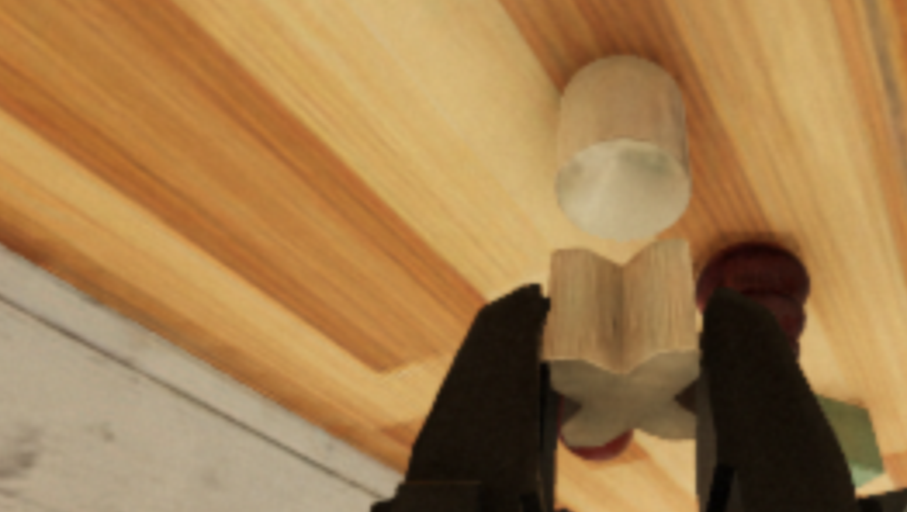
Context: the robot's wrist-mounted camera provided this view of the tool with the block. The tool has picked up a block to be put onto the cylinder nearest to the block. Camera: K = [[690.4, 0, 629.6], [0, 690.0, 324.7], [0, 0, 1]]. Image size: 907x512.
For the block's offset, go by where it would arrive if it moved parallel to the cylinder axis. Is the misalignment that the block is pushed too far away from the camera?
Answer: No
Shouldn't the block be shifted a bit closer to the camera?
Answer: No
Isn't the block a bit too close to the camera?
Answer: Yes
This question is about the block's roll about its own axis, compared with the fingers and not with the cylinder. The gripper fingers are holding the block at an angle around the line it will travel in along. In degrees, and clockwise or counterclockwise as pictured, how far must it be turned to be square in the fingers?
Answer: 7 degrees, clockwise
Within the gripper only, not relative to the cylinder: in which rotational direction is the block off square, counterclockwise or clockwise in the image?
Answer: Counterclockwise
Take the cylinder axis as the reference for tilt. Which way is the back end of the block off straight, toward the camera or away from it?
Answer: Toward the camera, by 3°.
